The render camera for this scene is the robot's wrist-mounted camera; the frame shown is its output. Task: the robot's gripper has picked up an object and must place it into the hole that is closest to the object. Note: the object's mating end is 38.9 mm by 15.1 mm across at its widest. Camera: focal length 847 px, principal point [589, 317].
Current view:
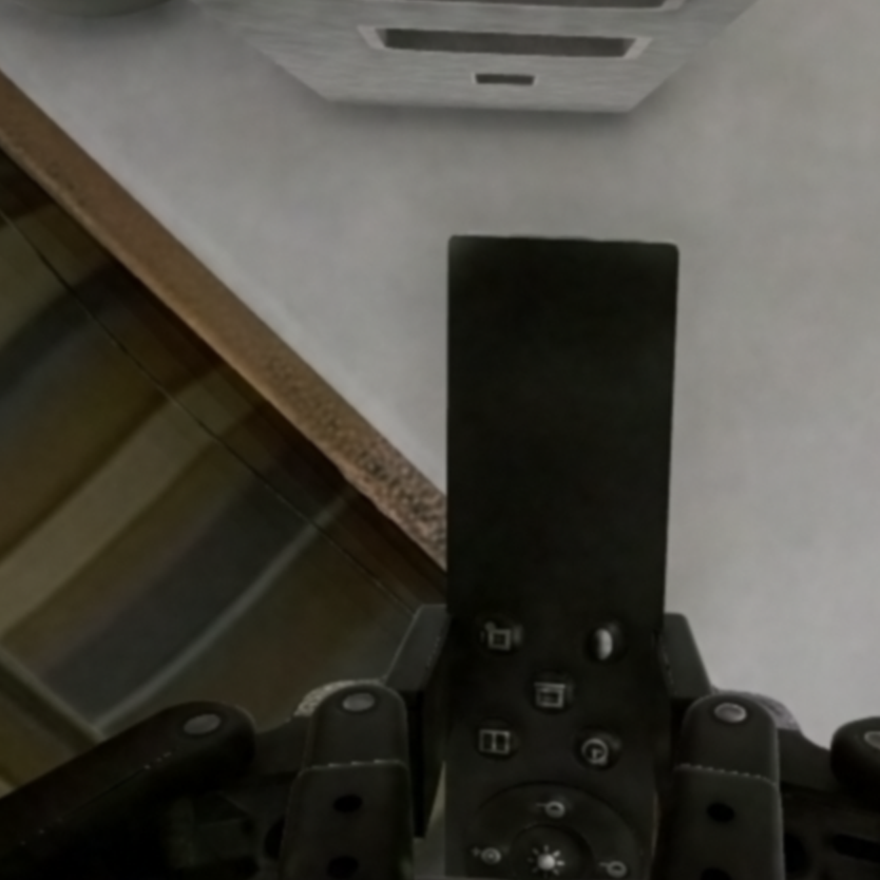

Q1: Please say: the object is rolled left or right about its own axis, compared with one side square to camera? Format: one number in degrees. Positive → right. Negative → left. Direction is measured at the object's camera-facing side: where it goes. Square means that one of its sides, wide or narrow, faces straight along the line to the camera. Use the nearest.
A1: -7

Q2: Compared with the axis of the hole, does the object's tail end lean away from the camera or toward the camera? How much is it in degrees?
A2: away, 2°

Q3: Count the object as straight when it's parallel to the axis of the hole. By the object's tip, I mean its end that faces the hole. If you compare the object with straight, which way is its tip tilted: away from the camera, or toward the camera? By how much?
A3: Toward the camera, 2 degrees

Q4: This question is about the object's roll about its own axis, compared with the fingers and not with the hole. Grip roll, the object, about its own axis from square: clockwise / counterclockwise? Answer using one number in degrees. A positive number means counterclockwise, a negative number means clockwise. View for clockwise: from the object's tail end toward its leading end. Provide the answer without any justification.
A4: 6

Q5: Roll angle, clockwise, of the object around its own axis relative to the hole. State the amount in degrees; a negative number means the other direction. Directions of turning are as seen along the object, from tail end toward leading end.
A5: -11

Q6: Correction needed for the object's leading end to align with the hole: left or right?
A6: left

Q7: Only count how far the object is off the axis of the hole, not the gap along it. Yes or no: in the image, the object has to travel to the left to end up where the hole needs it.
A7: Yes

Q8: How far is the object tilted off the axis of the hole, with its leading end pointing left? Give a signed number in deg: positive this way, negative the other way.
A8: -1

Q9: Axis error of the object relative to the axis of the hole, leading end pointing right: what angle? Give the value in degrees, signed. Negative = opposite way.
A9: 1
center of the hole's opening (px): [506, 44]
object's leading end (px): [567, 237]
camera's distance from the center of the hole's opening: 14.6 cm
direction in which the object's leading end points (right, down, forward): [0.03, -0.99, -0.14]
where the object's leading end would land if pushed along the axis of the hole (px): [569, 51]
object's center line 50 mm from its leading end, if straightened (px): [563, 516]
